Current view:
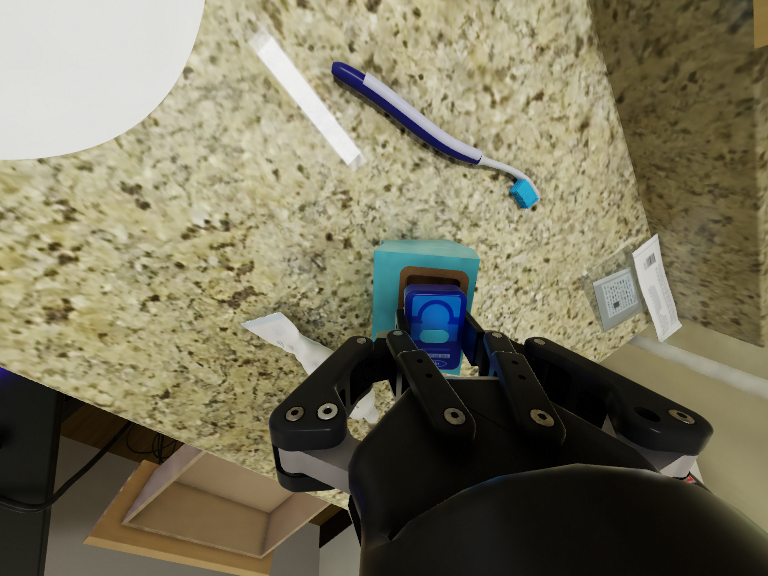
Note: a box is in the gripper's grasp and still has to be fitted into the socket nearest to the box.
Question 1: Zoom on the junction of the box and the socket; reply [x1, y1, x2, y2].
[370, 250, 520, 400]
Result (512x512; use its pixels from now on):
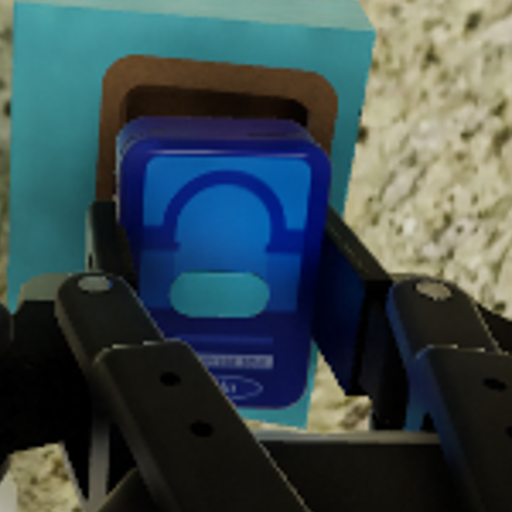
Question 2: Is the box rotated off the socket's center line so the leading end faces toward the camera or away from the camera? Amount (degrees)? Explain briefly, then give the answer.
Leading end at [204, 243]
10 mm back along its center line: [211, 264]
If it were straight, that would be at [201, 266]
The difference has a component of 2.7 px toward the camera
At about 4.46 px/mm, that's 2.7 / 4.46 = 0.6 mm
Its tail end leans asin(0.6 / 10) = 3° that way, so its leading end points away from the camera
Final answer: Away, 3°
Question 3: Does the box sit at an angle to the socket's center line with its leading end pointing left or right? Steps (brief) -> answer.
Leading end at [204, 243]
10 mm back along its center line: [211, 264]
If it were straight, that would be at [201, 266]
The difference has a component of 9.9 px right
At about 5.16 px/mm, that's 9.9 / 5.16 = 1.9 mm
Its tail end leans asin(1.9 / 10) = 11° that way, so its leading end points left
Final answer: Left
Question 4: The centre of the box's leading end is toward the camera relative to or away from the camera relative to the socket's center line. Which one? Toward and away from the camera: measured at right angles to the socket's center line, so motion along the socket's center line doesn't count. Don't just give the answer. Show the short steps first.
Leading end at [204, 243], socket at [203, 215]
Gap along the axis ≈ 7.2 mm
Pushed straight in, it lands at [206, 227]
Its miss has a component of 11.7 px away from the camera
Scale that way ≈ 4.15 px/mm
Offset = 11.7 / 4.15 = 2.8 mm
Final answer: Away
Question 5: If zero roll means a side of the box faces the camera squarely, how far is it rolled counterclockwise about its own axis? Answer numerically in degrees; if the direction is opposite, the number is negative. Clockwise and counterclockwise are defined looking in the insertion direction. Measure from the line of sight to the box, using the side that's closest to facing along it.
-21
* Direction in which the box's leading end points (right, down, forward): [0.04, -0.29, 0.96]
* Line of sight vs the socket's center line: 26°
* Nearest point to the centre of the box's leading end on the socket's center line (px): [201, 230]
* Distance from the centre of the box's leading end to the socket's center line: 3.0 mm
